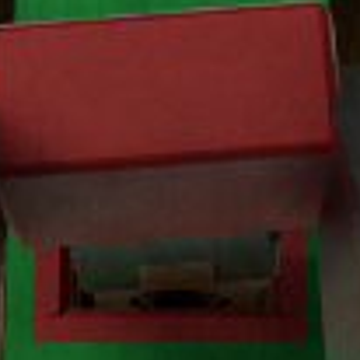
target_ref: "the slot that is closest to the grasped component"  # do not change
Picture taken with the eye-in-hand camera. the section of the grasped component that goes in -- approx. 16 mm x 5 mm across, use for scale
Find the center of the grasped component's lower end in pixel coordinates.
(178, 266)

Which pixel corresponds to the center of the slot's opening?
(169, 272)

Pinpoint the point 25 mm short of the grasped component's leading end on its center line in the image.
(170, 192)

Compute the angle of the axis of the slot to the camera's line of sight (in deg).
14.7

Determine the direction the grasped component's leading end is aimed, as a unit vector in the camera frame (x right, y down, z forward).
[0.05, 0.31, 0.95]

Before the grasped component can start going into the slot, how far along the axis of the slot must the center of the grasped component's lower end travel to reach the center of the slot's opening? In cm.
Hard to tell from nearly end-on: about 0.00 to 1.30 cm. A look from the side would settle it.

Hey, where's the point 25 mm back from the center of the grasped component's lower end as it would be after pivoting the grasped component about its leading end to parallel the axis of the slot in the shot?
(164, 178)

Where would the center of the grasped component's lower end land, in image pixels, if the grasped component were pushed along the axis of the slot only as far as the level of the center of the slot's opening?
(179, 272)

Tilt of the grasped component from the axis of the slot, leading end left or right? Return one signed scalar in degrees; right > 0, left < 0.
-1.0

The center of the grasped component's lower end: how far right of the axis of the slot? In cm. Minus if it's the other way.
0.09

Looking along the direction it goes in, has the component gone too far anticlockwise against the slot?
Yes

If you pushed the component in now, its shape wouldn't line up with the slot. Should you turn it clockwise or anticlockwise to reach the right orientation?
Turn it clockwise.

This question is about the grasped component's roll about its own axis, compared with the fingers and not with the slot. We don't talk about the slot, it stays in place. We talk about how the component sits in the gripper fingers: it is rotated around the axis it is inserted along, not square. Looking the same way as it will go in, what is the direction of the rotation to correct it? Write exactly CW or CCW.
CW

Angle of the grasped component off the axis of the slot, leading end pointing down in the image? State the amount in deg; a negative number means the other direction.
-2.4

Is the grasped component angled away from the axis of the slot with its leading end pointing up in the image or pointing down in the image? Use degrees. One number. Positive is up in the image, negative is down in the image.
2.4
